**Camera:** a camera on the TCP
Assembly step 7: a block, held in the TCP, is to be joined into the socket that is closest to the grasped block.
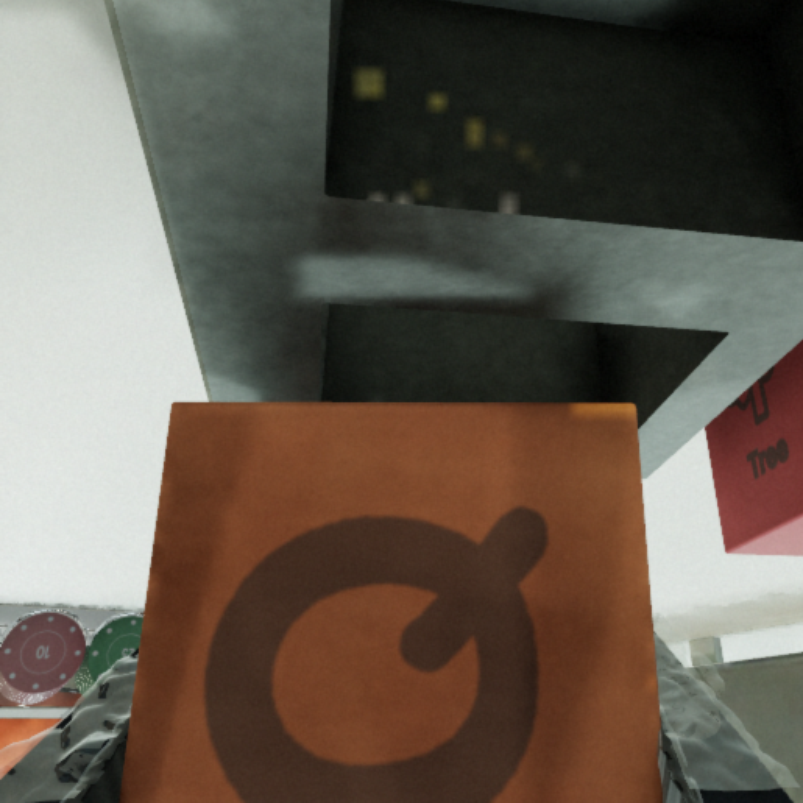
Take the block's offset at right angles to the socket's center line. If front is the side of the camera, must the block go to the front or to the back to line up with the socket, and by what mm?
To the back, 7 mm.
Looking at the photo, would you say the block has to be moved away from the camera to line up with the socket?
Yes
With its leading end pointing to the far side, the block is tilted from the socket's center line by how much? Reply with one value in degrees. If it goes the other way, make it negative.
-8
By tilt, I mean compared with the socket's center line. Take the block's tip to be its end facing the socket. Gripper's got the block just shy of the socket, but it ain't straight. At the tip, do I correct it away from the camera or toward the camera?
Away
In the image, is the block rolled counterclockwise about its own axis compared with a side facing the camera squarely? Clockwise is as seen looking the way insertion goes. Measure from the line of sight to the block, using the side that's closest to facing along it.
yes
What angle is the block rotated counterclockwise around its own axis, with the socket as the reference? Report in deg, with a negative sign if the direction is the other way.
9
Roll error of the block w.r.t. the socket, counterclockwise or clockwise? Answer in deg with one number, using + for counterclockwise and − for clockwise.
9
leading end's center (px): (416, 447)
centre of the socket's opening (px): (495, 398)
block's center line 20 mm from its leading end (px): (413, 603)
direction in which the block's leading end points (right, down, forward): [-0.02, -0.93, 0.37]
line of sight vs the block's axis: 78°
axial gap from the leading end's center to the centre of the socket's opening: 10 mm
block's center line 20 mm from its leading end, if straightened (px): (413, 601)
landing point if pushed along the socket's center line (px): (418, 378)
